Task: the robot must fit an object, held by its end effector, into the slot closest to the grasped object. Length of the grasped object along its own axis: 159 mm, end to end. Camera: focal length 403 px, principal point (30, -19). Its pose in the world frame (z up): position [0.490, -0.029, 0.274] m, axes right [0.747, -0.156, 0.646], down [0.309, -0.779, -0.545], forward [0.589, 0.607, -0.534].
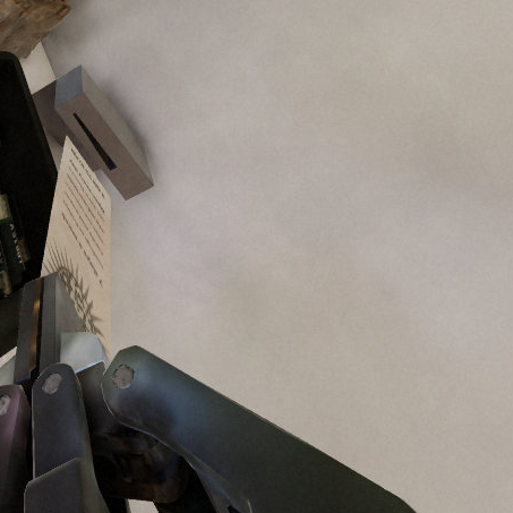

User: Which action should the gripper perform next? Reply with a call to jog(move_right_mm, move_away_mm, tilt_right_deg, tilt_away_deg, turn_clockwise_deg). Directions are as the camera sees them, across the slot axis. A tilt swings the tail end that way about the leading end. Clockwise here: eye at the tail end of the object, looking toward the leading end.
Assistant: jog(6.4, 2.3, 3, 15, 0)
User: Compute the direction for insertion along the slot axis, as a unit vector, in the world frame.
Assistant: [0.57, 0.75, -0.33]
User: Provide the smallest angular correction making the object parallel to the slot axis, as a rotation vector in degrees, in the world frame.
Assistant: [8, -1, 13]
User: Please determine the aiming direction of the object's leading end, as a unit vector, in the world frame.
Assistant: [0.71, 0.56, -0.42]
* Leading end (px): (88, 166)
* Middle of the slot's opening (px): (95, 140)
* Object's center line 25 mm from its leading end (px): (87, 183)
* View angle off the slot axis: 35°
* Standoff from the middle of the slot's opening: 32.0 mm
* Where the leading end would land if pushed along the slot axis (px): (86, 138)
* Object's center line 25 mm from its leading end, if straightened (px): (90, 192)
